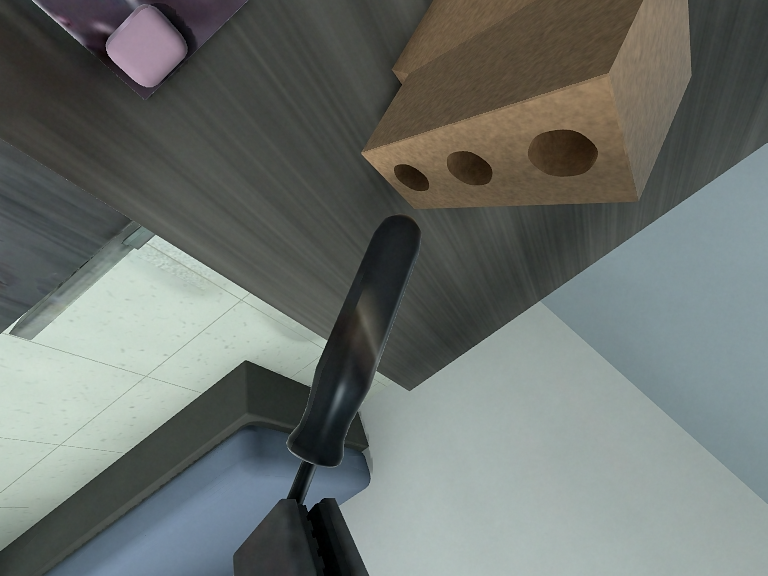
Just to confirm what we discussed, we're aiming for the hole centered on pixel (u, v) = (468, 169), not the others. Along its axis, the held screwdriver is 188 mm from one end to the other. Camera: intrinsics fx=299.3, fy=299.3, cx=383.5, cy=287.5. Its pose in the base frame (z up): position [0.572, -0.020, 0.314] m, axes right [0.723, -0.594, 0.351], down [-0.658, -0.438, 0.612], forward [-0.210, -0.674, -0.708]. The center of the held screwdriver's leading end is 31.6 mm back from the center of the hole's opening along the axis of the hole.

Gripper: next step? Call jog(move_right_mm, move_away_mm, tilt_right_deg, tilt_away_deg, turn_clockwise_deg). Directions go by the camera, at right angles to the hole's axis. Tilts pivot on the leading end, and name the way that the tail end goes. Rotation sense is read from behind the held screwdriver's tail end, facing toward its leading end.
jog(12.7, -0.1, -7, 9, 0)
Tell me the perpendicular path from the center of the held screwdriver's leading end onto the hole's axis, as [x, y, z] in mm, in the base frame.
[4.1, -9.1, 7.8]
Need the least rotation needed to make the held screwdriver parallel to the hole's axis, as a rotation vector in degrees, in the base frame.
[1, -12, 1]
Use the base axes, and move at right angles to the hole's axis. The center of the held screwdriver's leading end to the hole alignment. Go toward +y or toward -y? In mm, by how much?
-y, 9 mm
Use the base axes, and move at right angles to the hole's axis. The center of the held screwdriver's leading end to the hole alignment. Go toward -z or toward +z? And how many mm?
+z, 8 mm
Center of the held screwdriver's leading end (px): [405, 219]
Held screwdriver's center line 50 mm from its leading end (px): [358, 338]
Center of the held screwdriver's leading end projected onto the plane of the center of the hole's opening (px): [441, 154]
